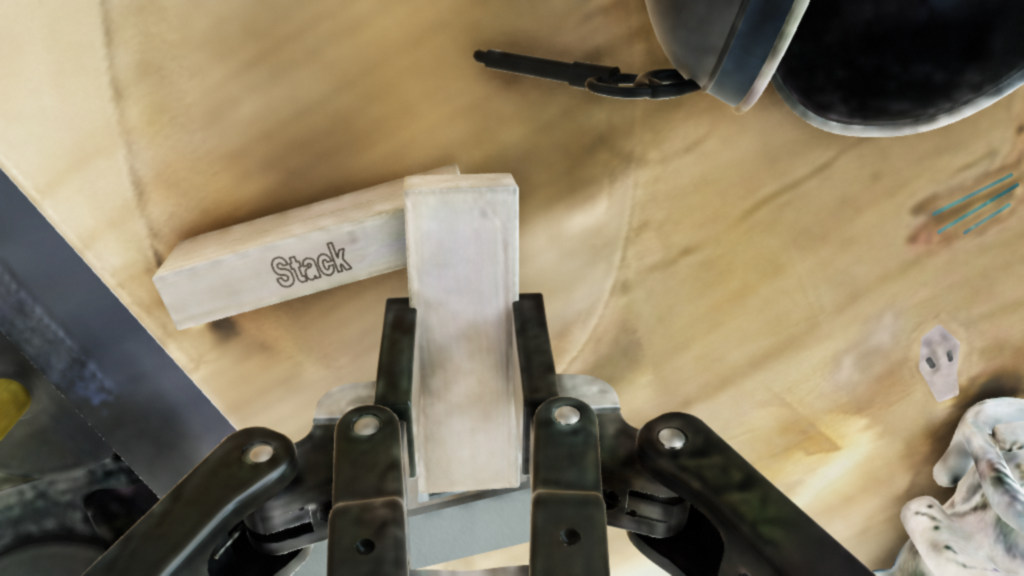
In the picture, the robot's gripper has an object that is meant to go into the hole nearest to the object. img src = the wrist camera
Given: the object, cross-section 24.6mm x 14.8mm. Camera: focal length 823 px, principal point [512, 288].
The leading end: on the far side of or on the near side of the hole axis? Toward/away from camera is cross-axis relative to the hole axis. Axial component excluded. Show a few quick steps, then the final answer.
Leading end at [468, 475], hole at [465, 471]
Gap along the axis ≈ 5.2 mm
Pushed straight in, it lands at [472, 491]
Its miss has a component of 20.5 px to the near side
Scale that way ≈ 2.38 px/mm
Offset = 20.5 / 2.38 = 8.6 mm
Answer: Near side

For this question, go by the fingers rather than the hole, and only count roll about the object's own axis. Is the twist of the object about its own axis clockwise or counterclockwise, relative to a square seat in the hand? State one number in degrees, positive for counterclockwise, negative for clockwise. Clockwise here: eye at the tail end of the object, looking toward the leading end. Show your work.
Across its leading end, its midline runs from [418, 478] to [516, 471]
Square in the fingers, that would run from [418, 476] to [516, 473]
So it's rolled about 3° counterclockwise
Answer: 3

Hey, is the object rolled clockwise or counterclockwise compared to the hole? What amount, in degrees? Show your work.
Across its leading end, its midline runs from [418, 478] to [516, 471]
Matched to the hole, that would run from [418, 477] to [516, 472]
So it's rolled about 2° counterclockwise
Answer: 2 degrees counterclockwise

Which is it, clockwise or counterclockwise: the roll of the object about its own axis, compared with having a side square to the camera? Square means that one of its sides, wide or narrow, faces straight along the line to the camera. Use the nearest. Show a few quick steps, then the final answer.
Across its leading end, its midline runs from [418, 478] to [516, 471]
Square to the camera, that would run from [418, 477] to [516, 473]
So it's rolled about 3° counterclockwise
Answer: Counterclockwise

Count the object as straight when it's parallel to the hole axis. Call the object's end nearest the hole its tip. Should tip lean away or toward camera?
away

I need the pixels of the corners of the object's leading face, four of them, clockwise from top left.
[418, 462], [513, 456], [519, 488], [419, 495]

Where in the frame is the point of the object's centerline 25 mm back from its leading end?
[465, 385]

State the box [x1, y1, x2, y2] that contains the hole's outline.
[417, 442, 515, 503]

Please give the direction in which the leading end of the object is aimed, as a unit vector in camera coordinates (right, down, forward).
[0.01, 0.94, 0.34]

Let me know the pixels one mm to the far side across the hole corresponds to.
2.3

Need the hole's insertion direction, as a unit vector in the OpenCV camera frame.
[0.22, 0.88, 0.43]

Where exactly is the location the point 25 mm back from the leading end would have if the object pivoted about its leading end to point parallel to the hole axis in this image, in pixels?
[442, 393]
